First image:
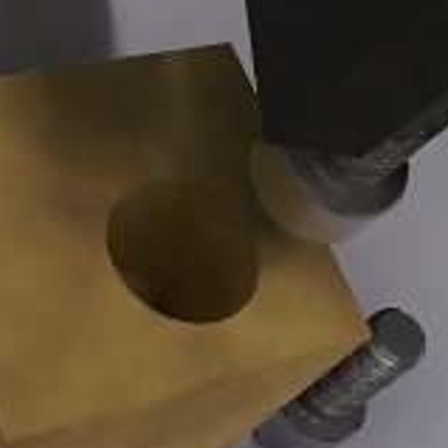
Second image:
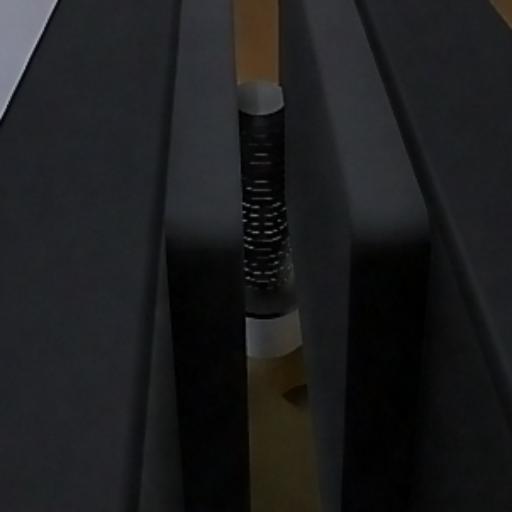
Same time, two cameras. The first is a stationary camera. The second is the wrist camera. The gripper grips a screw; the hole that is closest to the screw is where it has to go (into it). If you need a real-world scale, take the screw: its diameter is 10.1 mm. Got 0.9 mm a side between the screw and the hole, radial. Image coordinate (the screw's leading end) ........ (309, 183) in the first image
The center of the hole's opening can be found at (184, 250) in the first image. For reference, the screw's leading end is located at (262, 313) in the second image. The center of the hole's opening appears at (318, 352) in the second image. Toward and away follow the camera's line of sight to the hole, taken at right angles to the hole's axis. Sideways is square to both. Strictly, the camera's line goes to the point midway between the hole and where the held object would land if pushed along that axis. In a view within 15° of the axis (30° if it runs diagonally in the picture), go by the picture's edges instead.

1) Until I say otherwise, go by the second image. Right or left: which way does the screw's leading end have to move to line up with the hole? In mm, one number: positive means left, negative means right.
-6
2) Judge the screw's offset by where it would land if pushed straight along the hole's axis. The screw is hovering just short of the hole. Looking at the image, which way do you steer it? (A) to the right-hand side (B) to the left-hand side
A
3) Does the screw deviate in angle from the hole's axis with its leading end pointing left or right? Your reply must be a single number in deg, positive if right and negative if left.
-1
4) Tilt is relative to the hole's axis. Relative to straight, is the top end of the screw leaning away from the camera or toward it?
It leans 4 degrees away from the camera.
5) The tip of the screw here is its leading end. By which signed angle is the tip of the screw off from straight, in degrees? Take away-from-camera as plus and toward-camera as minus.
-4°
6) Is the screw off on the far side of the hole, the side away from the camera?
No
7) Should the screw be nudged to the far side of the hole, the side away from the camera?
Yes
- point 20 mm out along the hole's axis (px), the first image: (308, 127)
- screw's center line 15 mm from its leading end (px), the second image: (260, 195)
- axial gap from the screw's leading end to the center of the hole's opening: 9 mm
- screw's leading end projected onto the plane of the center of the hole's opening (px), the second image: (264, 372)
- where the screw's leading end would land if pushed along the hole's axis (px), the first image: (253, 236)
